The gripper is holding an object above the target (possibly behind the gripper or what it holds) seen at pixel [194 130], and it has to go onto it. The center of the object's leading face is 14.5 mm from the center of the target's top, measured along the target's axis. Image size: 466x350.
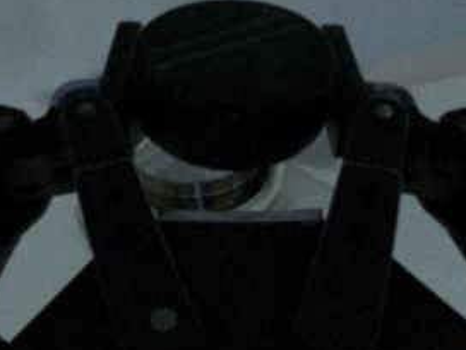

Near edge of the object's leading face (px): (243, 172)
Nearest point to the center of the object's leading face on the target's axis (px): (188, 93)
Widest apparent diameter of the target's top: 156 px
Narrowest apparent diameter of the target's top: 100 px
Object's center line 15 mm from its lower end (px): (232, 59)
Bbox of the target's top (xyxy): [117, 84, 272, 187]
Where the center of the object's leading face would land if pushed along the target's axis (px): (234, 139)
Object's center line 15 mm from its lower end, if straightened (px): (228, 57)
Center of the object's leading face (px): (231, 101)
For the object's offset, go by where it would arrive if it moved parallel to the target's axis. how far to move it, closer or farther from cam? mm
farther, 6.5 mm
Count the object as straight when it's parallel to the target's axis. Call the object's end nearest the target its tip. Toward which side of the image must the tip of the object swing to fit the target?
Right
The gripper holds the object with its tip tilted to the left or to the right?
The tip is tilted to the left.
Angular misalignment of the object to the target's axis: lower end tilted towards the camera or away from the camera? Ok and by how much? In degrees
Away, 3 deg
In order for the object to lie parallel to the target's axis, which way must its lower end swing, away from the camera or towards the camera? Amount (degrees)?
Towards, 3 deg
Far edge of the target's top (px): (191, 85)
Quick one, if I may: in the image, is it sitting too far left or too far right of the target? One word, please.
right
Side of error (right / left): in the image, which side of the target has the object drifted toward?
Right
